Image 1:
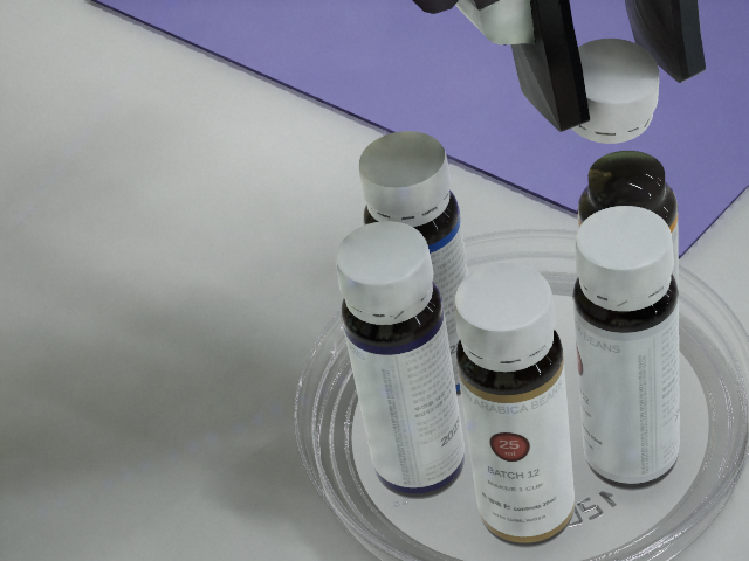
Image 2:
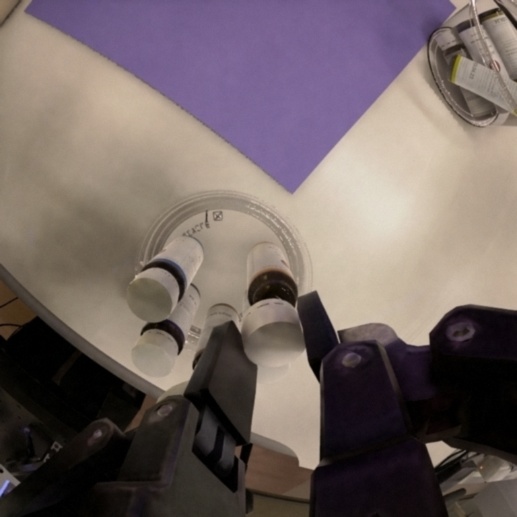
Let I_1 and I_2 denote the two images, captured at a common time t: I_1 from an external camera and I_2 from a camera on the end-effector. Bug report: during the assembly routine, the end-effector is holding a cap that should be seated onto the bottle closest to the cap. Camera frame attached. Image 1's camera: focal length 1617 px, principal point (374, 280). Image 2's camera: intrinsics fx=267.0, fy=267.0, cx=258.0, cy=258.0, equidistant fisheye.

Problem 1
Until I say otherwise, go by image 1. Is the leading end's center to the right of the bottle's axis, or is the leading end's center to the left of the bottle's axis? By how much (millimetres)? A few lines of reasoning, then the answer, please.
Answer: Leading end at (607, 111), bottle at (626, 175)
Gap along the axis ≈ 18.4 mm
Pushed straight on, it lands at (610, 170)
Its miss has a component of 15.6 px to the left
Scale that way ≈ 4.22 px/mm
Offset = 15.6 / 4.22 = 3.7 mm
Final answer: 3.7 mm left
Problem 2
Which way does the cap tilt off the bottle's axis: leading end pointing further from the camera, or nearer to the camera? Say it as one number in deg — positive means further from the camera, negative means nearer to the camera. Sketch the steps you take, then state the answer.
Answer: Leading end at (607, 111)
10 mm back along its center line: (610, 80)
If it were straight, that would be at (606, 77)
The difference has a component of 3.6 px nearer to the camera
At about 2.71 px/mm, that's 3.6 / 2.71 = 1.3 mm
Its tail end leans asin(1.3 / 10) = 7° that way, so its leading end points further from the camera
Final answer: 7
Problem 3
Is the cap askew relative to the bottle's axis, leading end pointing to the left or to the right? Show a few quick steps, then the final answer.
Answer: Leading end at (607, 111)
10 mm back along its center line: (610, 80)
If it were straight, that would be at (606, 77)
The difference has a component of 4.4 px to the right
At about 4.44 px/mm, that's 4.4 / 4.44 = 1.0 mm
Its tail end leans asin(1.0 / 10) = 6° that way, so its leading end points to the left
Final answer: left
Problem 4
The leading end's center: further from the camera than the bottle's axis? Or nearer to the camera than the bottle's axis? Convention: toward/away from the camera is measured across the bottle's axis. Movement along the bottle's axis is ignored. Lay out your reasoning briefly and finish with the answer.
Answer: Image 1: leading end at (607, 111), bottle at (626, 175)
Image 2: leading end at (270, 321), bottle at (274, 304)
Let g be the gap along the axis, d the offset away from image 1's camera, and s the offset to the right in image 1
s ≈ -3.7 mm
In image 1 it looks 15.0 mm out along the axis: 0.75 g + 0.66 d = 15.0
In image 2 it looks 5.9 mm out along the axis: 0.46 g - 0.86 d + 0.24 s = 5.9
Solving: g = 18.3 mm, d = 1.9 mm
Final answer: further
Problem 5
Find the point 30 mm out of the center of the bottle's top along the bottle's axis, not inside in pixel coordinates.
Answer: (622, 75)
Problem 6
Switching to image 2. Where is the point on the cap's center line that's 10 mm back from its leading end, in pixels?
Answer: (274, 339)
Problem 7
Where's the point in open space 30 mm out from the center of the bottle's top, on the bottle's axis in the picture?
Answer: (283, 344)
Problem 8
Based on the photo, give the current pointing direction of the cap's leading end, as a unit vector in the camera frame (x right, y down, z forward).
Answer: [-0.13, -0.42, 0.90]
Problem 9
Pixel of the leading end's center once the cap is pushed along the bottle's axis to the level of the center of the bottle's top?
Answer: (266, 300)
